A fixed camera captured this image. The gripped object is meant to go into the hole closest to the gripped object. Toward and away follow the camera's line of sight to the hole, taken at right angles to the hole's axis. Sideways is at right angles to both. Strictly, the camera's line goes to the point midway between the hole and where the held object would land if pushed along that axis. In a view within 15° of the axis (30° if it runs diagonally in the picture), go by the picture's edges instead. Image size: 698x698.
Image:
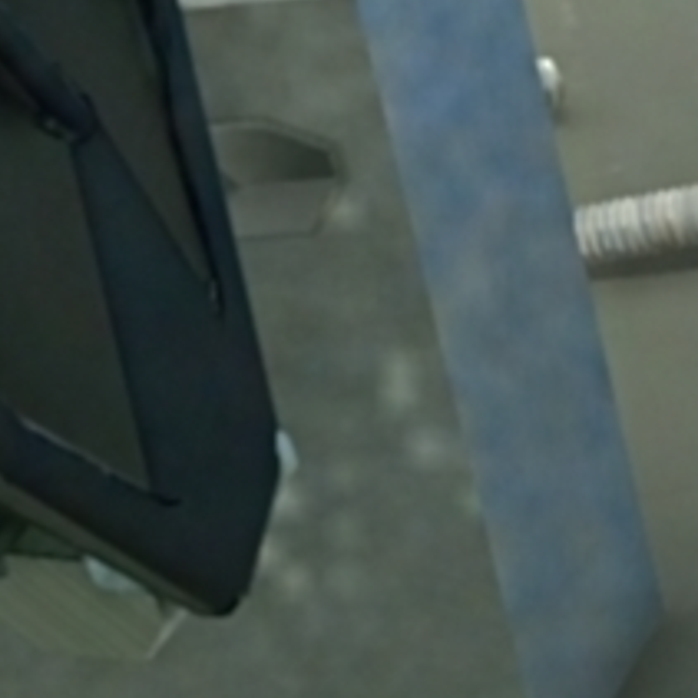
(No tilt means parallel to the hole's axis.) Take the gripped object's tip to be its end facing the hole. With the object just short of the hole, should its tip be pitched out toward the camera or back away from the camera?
Back away from the camera
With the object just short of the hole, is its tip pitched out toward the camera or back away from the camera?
Out toward the camera
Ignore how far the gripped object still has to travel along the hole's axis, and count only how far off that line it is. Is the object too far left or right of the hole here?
right
